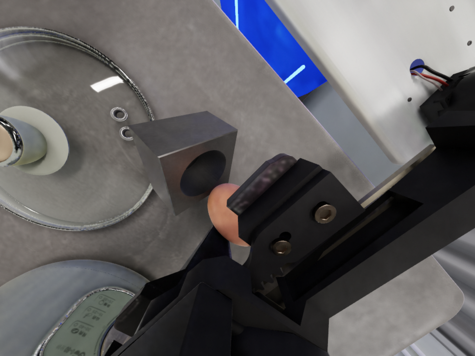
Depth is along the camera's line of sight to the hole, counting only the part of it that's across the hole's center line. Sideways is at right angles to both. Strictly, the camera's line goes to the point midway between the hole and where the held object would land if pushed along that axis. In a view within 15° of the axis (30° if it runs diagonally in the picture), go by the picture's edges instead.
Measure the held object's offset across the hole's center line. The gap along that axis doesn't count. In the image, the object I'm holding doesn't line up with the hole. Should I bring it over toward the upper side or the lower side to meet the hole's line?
upper
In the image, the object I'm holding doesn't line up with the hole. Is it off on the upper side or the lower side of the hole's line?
lower
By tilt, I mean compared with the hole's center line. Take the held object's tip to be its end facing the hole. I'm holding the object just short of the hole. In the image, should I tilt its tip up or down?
Down
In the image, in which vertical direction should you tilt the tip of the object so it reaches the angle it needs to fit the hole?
Down
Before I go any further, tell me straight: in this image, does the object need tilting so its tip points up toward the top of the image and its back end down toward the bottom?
No
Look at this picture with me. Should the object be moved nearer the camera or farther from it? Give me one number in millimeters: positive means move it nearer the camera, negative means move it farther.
+27.8 mm
